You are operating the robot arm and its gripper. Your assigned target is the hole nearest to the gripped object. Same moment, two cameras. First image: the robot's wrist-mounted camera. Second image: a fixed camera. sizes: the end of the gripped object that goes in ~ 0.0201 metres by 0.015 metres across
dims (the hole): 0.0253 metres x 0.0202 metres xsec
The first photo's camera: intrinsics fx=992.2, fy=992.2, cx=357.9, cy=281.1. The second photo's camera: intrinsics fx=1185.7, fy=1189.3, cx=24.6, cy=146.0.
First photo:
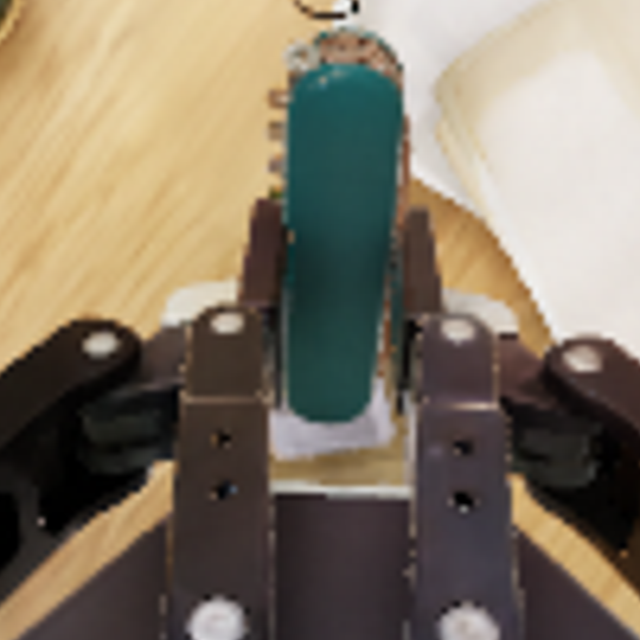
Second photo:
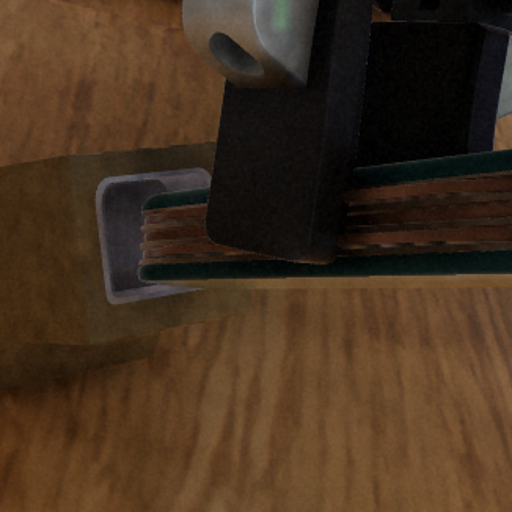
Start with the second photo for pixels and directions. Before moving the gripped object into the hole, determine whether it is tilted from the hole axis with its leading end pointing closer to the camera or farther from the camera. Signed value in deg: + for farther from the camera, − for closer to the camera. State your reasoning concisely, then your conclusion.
If it were straight, the gripped object would be seen about 38° from end-on
It's seen about 37° from end-on
Its back end leans 38 - 37 = 1° closer to the camera, so its leading end points farther from the camera
=> 1
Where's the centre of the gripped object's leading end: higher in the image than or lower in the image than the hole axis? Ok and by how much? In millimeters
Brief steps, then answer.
Leading end at (162, 244), hole at (162, 233)
Gap along the axis ≈ 0.7 mm
Pushed straight in, it lands at (160, 244)
Its miss has a component of 10.9 px down in the image
Scale that way ≈ 5.6 px/mm
Offset = 10.9 / 5.6 = 1.9 mm
=> 1.9 mm lower
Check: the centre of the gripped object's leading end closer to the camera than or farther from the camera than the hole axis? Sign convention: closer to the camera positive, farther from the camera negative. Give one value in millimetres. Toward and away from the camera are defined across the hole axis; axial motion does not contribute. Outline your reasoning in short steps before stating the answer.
The second photo: leading end at (162, 244), hole at (162, 233)
The first photo: leading end at (327, 403), hole at (326, 412)
Let g be the gap along the axis, d the offset away from the second photo's camera, and s the offset downward in the second photo
s ≈ 1.9 mm
In the second photo it looks 0.0 mm out along the axis: 0.62 g + 0.78 d - 0.01 s = 0.0
In the first photo it looks 0.3 mm across the axis (right is positive): -0.99 d - 0.11 s = 0.3
Solving: g = 0.7 mm, d = -0.5 mm
=> 0.5
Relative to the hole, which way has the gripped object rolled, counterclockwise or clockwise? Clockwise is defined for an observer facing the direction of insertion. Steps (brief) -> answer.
Across its leading end, its midline runs from (161, 285) to (164, 203)
Matched to the hole, that would run from (168, 285) to (157, 203)
So it's rolled about 12° clockwise
=> clockwise
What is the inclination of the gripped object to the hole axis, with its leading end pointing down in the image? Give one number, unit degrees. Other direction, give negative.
0
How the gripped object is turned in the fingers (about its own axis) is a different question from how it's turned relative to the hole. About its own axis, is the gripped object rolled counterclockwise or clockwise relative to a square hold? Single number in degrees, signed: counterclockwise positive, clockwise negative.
-1
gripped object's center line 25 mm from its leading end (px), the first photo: (331, 327)
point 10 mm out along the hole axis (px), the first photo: (326, 383)
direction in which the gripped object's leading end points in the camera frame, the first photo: [-0.05, 0.72, 0.70]
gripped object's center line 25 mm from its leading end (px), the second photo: (256, 238)
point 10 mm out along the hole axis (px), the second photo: (198, 230)
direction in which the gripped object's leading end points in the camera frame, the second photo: [-0.50, 0.11, 0.86]
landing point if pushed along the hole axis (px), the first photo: (327, 405)
